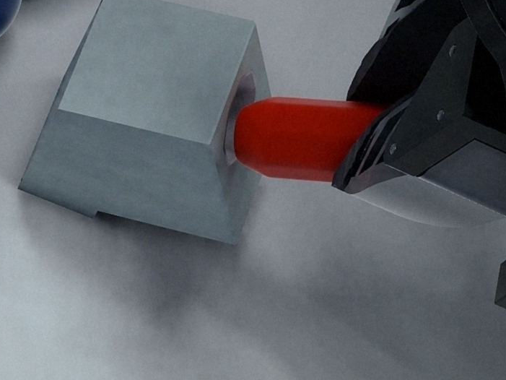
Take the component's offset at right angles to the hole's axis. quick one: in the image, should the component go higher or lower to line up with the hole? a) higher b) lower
a
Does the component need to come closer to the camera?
No.
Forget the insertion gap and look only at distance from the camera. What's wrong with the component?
Too close to the camera.
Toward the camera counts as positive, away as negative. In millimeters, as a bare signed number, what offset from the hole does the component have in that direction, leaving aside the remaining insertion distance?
2.3
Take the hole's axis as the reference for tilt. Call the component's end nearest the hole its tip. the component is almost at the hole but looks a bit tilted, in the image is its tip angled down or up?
its tip is angled down.
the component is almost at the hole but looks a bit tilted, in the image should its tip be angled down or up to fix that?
its tip should be angled up.
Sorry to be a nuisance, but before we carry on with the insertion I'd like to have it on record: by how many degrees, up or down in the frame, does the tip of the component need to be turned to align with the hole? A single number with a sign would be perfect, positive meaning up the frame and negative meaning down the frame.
+9°
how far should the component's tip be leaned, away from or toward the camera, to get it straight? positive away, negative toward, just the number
-2°
